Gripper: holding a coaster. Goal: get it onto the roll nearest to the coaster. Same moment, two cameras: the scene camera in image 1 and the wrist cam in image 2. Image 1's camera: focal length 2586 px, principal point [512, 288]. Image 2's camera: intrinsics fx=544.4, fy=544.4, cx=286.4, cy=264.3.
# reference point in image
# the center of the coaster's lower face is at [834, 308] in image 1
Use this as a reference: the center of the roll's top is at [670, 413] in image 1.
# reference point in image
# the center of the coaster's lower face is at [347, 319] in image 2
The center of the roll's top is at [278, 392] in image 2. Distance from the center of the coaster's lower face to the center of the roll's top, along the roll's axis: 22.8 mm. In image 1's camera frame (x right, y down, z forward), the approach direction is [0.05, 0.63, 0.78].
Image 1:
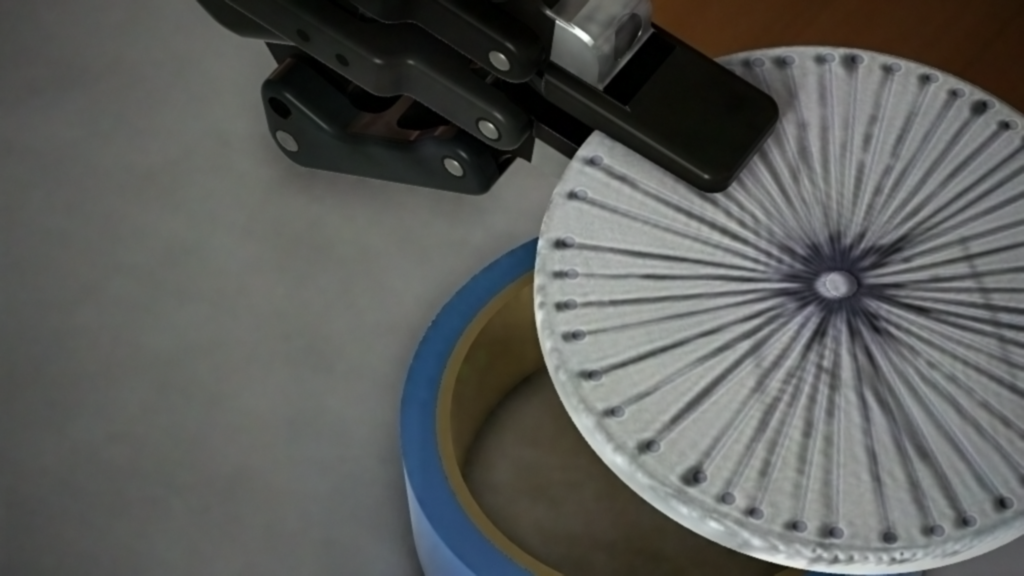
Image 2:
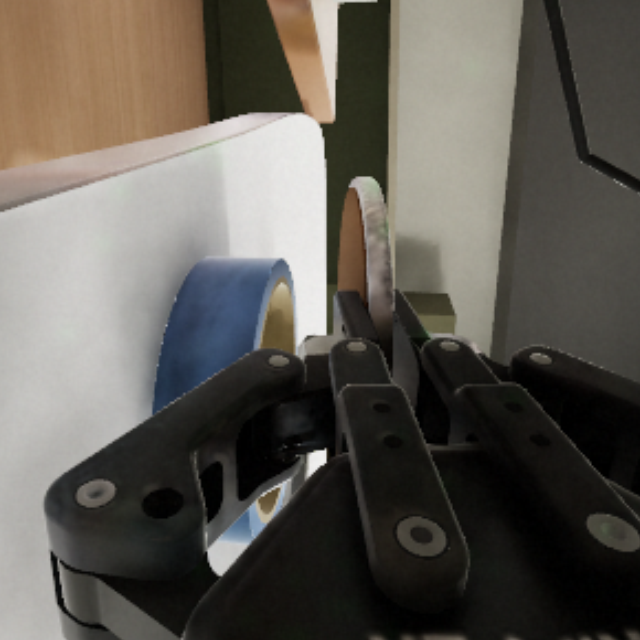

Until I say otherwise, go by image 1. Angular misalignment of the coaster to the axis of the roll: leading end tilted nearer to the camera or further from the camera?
further

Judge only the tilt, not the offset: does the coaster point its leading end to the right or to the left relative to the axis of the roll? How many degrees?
left, 6°

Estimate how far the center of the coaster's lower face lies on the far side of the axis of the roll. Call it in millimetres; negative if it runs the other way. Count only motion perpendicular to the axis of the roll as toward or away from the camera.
+6.7

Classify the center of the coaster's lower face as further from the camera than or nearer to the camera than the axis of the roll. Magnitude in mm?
further, 6.7 mm

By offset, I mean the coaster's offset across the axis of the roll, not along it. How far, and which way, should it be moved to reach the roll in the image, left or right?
27.7 mm left

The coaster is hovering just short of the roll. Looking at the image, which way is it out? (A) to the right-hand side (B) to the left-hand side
A
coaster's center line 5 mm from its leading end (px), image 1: [838, 292]
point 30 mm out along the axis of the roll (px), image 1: [669, 307]
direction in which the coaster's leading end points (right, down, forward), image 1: [-0.05, 0.54, 0.84]
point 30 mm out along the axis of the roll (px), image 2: [365, 398]
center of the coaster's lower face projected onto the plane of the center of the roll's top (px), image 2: [286, 316]
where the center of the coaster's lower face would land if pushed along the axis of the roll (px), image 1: [828, 388]

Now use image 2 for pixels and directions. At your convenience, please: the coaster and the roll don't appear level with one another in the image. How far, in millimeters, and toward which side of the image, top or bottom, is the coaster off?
Toward the top, 27.2 mm

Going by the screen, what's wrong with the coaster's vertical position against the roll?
It's high
